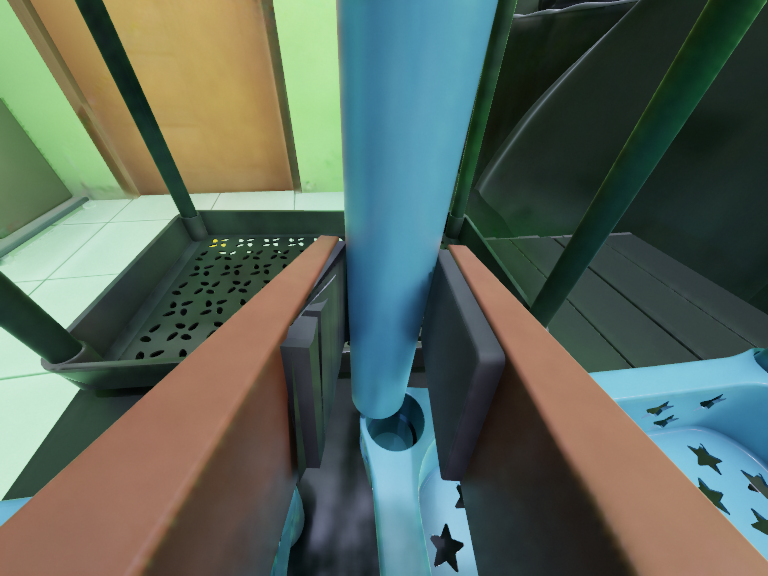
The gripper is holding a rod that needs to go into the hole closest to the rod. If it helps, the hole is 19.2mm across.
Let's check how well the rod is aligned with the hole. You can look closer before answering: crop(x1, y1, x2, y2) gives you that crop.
crop(260, 240, 520, 500)
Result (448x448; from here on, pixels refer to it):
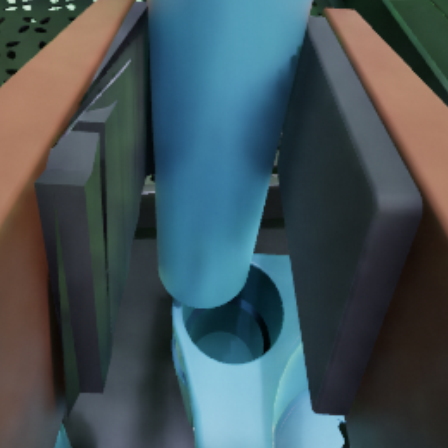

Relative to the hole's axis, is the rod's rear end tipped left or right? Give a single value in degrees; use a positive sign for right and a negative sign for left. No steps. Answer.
0

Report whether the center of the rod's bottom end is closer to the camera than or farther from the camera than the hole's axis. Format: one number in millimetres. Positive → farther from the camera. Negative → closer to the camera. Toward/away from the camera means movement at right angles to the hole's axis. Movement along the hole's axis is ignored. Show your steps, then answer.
Leading end at [203, 267], hole at [232, 306]
Gap along the axis ≈ 3.3 mm
Pushed straight in, it lands at [202, 274]
Its miss has a component of 26.9 px farther from the camera
Scale that way ≈ 5.08 px/mm
Offset = 26.9 / 5.08 = 5.3 mm
Final answer: 5.3
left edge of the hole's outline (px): [182, 298]
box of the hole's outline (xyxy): [182, 258, 283, 363]
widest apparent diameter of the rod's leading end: 89 px
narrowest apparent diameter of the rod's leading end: 82 px
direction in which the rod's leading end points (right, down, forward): [-0.07, 0.79, 0.60]
